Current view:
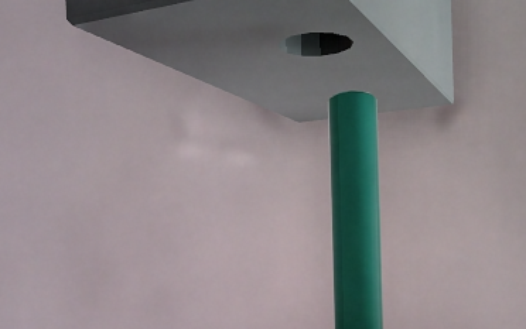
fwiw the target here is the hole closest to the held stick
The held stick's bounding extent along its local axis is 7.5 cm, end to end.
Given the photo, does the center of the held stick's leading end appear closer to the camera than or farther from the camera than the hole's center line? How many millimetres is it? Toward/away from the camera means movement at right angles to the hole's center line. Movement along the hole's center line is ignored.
Closer, 7.9 mm
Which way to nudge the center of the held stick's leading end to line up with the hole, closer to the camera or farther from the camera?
Farther
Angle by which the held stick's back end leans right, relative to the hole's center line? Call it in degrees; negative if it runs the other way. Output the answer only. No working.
0
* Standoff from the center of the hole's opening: 7.9 mm
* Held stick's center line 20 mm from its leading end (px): [357, 291]
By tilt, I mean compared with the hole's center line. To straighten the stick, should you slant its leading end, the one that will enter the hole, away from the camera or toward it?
toward
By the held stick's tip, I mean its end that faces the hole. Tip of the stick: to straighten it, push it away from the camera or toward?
Toward
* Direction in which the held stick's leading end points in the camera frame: [-0.03, -1.00, 0.03]
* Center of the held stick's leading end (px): [352, 97]
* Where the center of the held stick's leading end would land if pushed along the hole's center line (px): [349, 18]
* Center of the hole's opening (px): [315, 44]
